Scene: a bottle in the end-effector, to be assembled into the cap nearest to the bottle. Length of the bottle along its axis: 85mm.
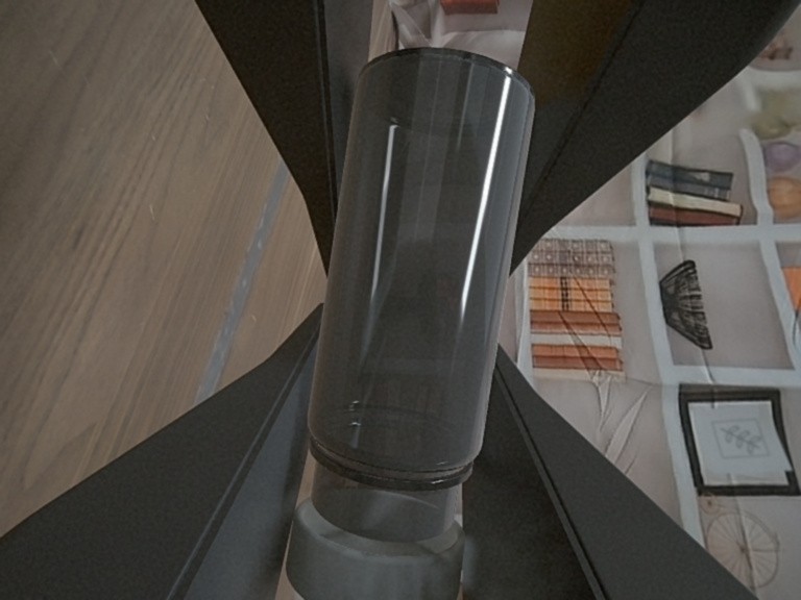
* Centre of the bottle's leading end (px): [383, 499]
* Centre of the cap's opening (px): [380, 517]
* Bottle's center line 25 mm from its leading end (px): [401, 382]
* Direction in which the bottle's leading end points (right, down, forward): [-0.15, 0.99, 0.03]
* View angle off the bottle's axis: 64°
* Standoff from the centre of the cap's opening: 3.7 mm
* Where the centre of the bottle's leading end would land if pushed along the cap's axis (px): [380, 517]
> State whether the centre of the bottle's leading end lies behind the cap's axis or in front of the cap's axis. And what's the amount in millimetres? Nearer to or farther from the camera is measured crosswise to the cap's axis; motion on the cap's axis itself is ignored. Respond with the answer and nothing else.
0.1 mm in front
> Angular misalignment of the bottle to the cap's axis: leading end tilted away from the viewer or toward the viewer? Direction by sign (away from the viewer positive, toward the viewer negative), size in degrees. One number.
8
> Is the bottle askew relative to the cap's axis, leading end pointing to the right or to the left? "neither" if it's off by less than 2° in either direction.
neither
